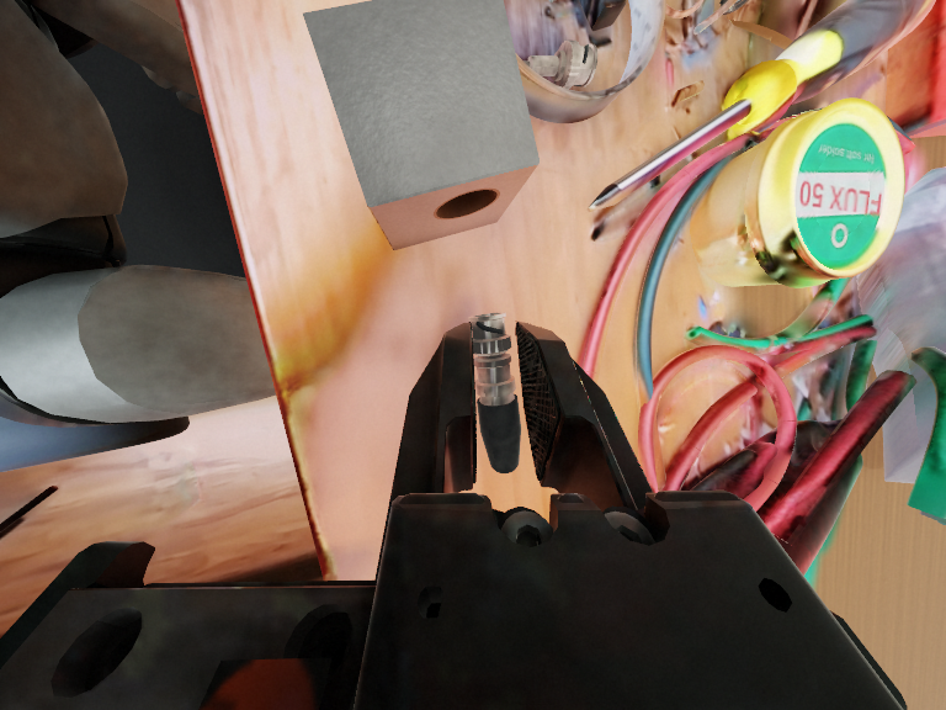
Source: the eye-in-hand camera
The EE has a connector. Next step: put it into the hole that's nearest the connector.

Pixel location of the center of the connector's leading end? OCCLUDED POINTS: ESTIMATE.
[486, 314]

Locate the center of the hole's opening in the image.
[466, 205]

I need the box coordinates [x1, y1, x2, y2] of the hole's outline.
[436, 189, 497, 218]

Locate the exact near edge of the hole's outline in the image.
[464, 194]

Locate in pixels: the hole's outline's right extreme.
[497, 195]

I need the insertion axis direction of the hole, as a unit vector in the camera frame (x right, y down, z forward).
[-0.28, -0.94, -0.18]

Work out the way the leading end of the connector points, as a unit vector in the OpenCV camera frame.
[-0.13, -0.97, -0.20]

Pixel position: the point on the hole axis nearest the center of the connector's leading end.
[496, 312]

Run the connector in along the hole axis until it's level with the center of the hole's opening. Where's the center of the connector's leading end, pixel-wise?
[457, 211]

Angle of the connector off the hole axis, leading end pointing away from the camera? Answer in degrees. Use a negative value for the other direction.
-1

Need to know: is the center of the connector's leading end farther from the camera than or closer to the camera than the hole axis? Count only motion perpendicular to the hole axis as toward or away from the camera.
Farther

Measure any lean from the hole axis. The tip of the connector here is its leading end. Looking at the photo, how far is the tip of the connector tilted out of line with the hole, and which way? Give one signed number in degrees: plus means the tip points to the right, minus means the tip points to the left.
9°
